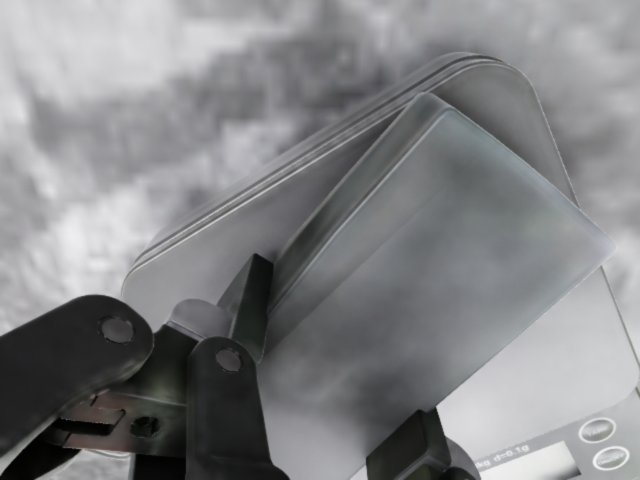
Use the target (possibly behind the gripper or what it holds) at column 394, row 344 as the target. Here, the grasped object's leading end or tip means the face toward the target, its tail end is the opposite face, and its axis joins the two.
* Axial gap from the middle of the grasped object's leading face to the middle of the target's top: 1.4 mm

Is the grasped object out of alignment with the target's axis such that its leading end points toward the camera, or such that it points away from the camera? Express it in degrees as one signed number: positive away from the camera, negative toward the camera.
0

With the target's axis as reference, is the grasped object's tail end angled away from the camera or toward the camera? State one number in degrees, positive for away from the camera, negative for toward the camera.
0

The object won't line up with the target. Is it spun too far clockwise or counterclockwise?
It's spun 21° too far counterclockwise.
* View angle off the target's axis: 40°

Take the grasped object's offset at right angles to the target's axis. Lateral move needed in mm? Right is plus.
17.4 mm

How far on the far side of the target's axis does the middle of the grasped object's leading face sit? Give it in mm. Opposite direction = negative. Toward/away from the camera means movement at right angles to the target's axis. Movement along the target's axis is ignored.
-17.5
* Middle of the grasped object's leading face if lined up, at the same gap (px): [395, 347]
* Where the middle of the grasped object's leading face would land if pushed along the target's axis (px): [330, 306]
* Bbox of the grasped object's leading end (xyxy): [156, 78, 549, 458]
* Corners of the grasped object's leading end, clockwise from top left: [414, 78], [549, 196], [276, 458], [156, 399]

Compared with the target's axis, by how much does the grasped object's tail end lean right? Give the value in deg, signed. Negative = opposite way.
0
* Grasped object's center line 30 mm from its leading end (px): [334, 383]
